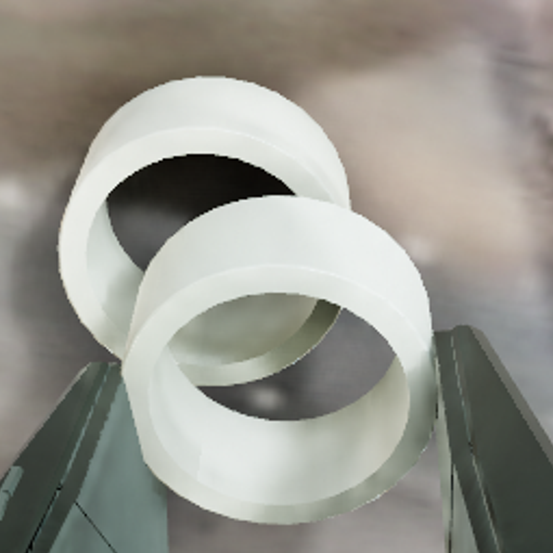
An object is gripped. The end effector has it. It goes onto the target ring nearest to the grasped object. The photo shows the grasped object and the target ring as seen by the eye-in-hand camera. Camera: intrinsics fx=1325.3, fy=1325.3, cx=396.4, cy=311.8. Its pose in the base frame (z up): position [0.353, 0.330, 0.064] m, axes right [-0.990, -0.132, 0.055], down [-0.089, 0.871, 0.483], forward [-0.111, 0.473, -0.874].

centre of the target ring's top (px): [206, 264]
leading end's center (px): [283, 325]
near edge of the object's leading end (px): [298, 194]
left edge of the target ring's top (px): [56, 249]
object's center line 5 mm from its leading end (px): [281, 364]
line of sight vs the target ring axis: 27.2 degrees
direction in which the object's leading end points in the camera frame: [-0.04, -0.53, 0.85]
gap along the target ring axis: 3 mm
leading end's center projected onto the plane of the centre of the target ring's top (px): [284, 308]

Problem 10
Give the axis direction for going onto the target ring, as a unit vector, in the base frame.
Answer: [0.00, 0.00, -1.00]

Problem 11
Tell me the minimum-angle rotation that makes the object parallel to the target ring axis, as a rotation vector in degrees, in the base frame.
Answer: [3, 0, 0]

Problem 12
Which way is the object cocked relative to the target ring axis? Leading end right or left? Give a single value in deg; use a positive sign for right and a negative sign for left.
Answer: 0.2

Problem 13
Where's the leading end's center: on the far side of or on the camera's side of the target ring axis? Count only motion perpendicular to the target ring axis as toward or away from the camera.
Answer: far side

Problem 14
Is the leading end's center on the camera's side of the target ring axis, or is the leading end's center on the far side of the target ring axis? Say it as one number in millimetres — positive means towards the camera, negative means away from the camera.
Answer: -3

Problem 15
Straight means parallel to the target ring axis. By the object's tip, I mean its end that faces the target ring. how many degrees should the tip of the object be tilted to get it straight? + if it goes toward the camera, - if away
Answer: -2.8°

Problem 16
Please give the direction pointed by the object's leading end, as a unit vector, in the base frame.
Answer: [0.00, -0.05, -1.00]
